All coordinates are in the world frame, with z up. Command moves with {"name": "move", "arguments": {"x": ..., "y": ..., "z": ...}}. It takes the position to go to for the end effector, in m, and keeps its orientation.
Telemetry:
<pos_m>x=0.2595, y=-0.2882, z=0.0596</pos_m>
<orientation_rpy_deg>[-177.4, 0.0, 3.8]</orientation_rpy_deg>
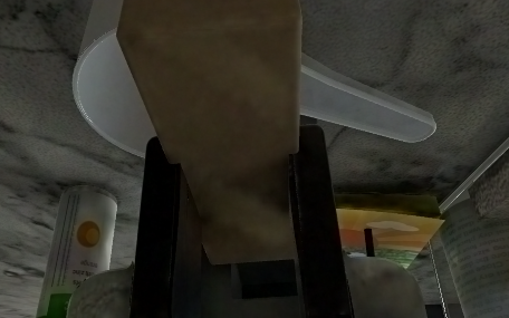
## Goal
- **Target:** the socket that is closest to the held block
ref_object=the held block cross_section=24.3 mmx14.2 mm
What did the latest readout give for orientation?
[-177.4, 0.0, 3.8]

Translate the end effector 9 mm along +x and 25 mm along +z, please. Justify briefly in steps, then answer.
Now at x=0.2595, y=-0.2882, z=0.0596
Move by x=0.0090, y=0.0000, z=0.0250
x: 0.2595 + 0.0090 = 0.2685
y: -0.2882 + 0.0000 = -0.2882
z: 0.0596 + 0.0250 = 0.0846
Answer: {"name": "move", "arguments": {"x": 0.2685, "y": -0.2882, "z": 0.0846}}
